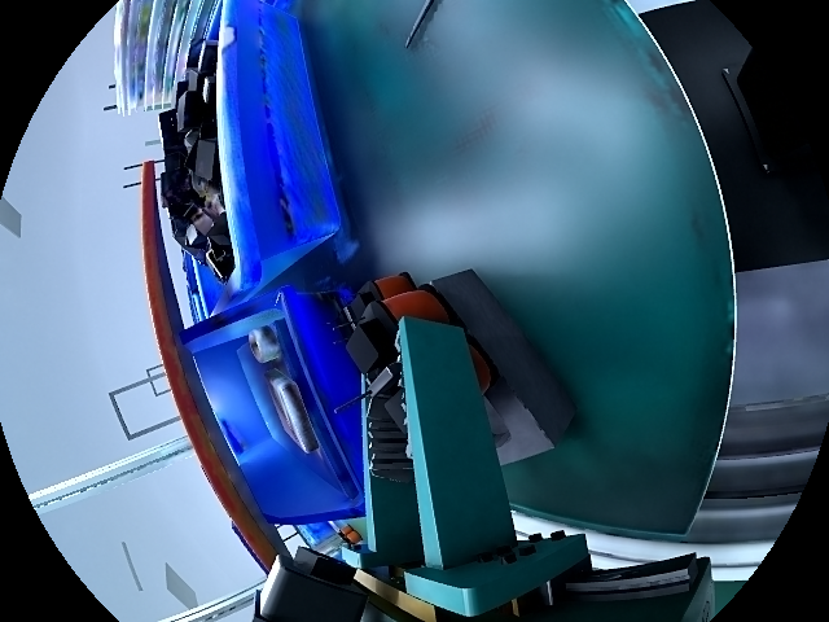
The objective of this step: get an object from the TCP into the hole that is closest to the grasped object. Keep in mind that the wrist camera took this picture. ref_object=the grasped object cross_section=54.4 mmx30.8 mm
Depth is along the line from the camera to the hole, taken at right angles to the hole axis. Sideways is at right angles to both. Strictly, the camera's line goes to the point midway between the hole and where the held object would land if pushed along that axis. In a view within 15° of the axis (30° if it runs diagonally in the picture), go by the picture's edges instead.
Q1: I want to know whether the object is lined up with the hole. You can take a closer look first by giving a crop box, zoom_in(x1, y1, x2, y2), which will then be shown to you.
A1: zoom_in(180, 140, 610, 570)
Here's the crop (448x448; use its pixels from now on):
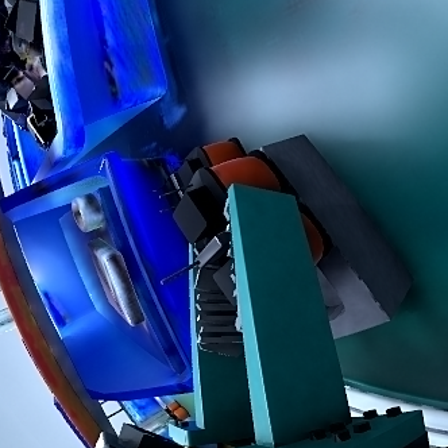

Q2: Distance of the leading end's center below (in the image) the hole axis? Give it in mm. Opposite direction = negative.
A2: -28.3

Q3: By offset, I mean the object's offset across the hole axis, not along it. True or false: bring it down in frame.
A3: True

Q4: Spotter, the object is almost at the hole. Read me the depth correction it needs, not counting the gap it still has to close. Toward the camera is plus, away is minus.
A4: -20.1 mm

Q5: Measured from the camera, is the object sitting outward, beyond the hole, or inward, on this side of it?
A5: Inward

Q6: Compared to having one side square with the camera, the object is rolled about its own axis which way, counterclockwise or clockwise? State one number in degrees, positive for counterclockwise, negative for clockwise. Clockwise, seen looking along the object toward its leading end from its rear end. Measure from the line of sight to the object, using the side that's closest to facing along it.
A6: 9

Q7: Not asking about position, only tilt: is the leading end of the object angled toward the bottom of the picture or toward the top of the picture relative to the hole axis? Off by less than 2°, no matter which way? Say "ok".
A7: ok

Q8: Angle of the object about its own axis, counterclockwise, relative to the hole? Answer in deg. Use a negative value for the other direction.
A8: 0

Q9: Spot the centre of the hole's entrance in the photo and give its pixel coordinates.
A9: (295, 276)

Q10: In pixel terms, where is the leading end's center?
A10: (277, 212)

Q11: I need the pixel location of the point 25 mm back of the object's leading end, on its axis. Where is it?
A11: (236, 236)

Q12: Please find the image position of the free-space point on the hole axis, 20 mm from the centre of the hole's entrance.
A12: (268, 298)

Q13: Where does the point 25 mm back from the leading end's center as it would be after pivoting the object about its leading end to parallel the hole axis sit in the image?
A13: (235, 236)

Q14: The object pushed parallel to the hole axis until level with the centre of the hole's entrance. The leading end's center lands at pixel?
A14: (284, 208)
